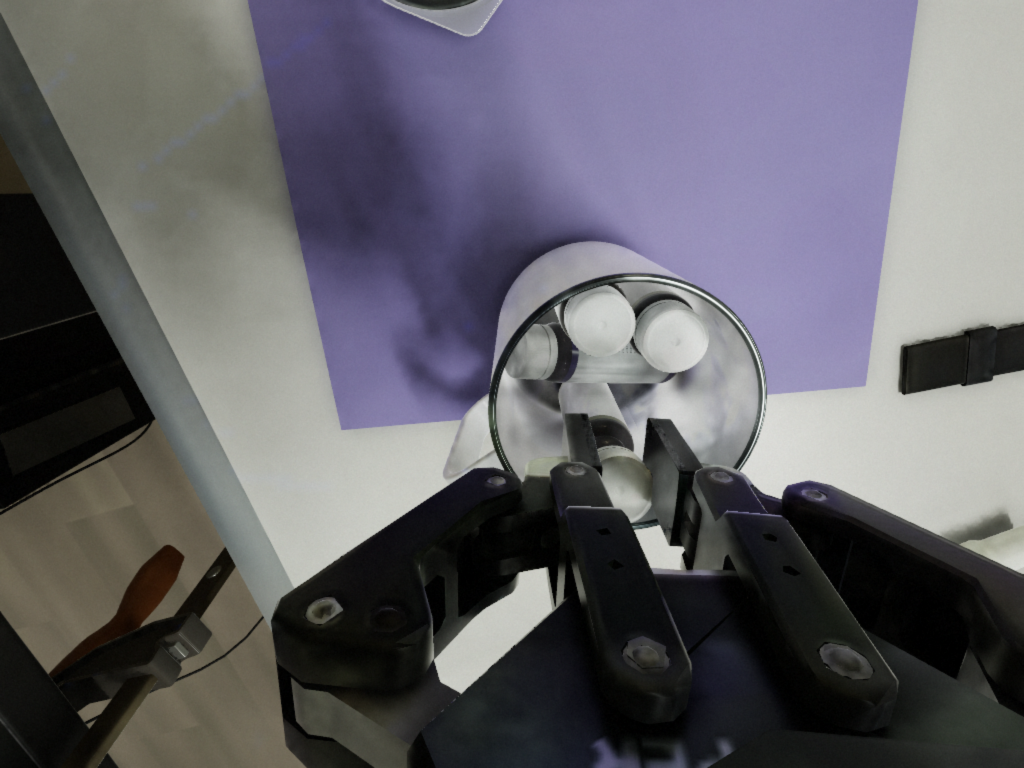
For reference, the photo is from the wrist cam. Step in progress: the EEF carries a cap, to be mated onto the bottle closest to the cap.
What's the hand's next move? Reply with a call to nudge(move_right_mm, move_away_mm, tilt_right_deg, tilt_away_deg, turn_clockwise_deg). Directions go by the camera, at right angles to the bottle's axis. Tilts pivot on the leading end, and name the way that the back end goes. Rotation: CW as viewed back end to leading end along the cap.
nudge(0.0, 5.9, -4, 14, 0)

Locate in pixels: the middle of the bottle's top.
[606, 461]

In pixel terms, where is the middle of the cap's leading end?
[612, 479]

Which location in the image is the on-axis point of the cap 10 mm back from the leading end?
[617, 487]

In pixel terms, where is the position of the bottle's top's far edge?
[612, 480]

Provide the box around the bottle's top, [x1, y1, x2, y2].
[583, 441, 628, 481]

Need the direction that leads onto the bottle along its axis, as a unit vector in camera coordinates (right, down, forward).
[0.01, -0.34, 0.94]

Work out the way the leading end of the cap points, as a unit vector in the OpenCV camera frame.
[0.02, -0.09, 1.00]

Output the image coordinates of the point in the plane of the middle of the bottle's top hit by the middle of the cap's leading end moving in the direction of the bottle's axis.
[601, 447]
